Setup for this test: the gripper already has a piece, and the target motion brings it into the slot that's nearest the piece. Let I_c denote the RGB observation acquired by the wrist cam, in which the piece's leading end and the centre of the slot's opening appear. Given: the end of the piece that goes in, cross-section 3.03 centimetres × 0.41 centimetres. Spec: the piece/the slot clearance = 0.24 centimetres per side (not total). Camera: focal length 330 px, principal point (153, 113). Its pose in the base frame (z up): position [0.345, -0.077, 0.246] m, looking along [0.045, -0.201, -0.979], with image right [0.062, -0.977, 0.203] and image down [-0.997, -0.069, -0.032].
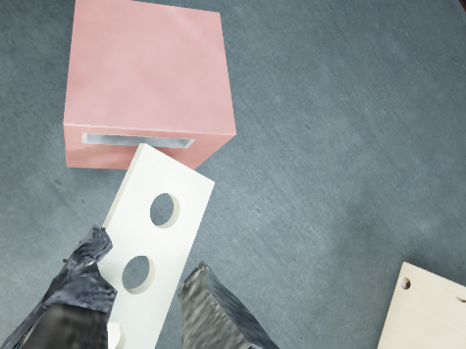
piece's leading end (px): (179, 163)
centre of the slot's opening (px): (138, 141)
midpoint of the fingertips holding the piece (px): (144, 257)
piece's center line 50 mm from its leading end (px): (114, 321)
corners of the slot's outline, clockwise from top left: (87, 133), (191, 139), (183, 147), (86, 143)
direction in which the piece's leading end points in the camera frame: [0.40, -0.88, 0.27]
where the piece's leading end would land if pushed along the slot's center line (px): (177, 139)

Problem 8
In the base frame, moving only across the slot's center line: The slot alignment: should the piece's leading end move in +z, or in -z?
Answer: -z

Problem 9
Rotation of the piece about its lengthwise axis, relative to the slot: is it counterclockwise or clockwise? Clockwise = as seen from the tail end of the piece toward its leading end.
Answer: clockwise

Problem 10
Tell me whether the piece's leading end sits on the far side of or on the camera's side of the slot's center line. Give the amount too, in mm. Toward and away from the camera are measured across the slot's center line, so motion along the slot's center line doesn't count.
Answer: camera's side, 0.8 mm

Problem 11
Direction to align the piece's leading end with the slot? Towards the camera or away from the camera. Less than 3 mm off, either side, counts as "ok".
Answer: ok

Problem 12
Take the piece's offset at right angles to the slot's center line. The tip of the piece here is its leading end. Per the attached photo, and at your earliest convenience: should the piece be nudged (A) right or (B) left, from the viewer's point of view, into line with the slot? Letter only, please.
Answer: B

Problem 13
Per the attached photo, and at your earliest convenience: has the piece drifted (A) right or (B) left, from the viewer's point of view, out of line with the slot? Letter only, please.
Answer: A

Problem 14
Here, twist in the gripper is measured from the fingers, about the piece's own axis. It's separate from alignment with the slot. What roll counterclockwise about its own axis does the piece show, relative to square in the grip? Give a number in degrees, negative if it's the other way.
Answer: -3

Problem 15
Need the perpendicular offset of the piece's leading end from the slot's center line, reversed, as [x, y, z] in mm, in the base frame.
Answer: [-1.5, 12.8, -3.7]

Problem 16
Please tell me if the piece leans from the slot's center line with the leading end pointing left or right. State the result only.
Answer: right

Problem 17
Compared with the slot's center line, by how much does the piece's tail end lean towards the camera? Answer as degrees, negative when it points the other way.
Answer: -7

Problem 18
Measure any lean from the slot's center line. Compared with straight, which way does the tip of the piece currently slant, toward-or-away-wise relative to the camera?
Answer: Toward the camera

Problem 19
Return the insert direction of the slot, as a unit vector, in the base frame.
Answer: [0.92, 0.00, -0.39]

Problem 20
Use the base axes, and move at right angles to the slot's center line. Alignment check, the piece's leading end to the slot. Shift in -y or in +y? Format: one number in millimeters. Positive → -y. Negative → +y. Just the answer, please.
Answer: -12.8
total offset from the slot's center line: 13.4 mm
